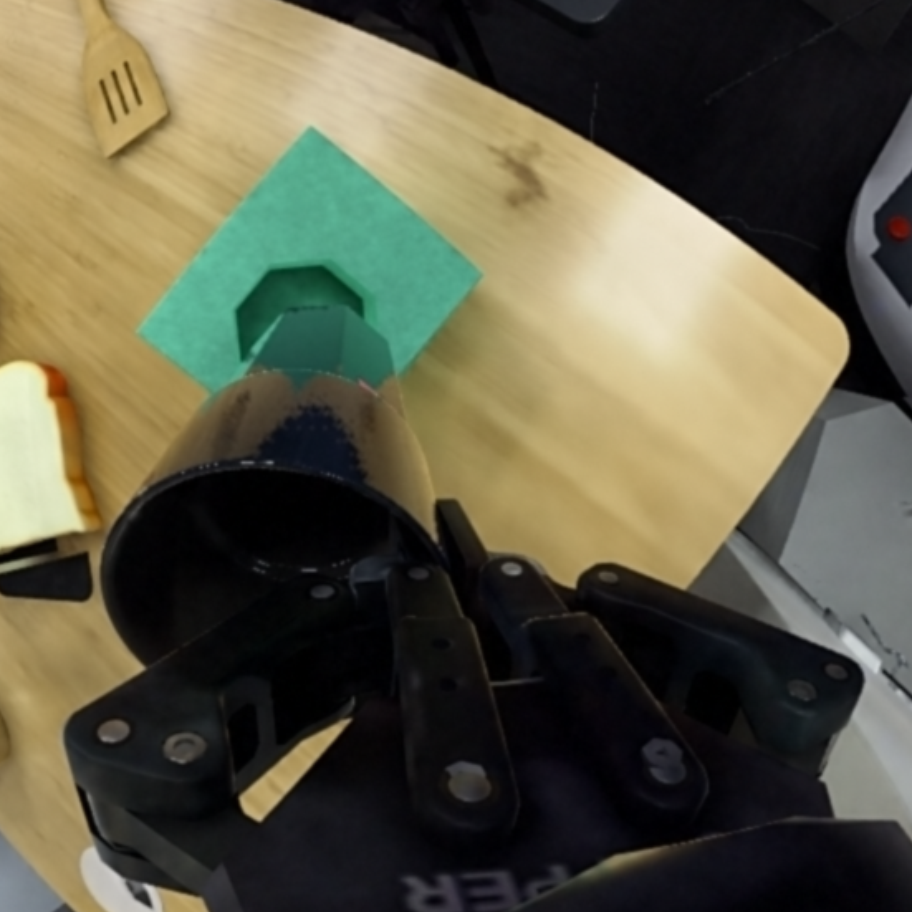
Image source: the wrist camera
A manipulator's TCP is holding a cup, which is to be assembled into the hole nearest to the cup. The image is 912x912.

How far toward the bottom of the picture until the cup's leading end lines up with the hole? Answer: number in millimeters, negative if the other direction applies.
-13.2
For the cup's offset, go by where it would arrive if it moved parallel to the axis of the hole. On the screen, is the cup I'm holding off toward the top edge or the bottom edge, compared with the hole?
bottom
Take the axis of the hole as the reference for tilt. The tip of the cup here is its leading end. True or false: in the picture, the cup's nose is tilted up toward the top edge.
True
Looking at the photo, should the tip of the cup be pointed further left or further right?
It should be pointed further left.
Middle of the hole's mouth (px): [306, 332]
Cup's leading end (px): [322, 369]
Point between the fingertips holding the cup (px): [421, 532]
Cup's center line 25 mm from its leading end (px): [316, 398]
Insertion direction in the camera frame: [-0.07, -0.23, 0.97]
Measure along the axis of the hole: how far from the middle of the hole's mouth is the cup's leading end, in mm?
Can't tell exactly from nearly end-on: about 23 to 52 mm. A look from the side would settle it.
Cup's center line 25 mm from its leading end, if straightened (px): [328, 376]
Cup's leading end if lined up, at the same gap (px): [311, 334]
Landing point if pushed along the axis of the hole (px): [316, 364]
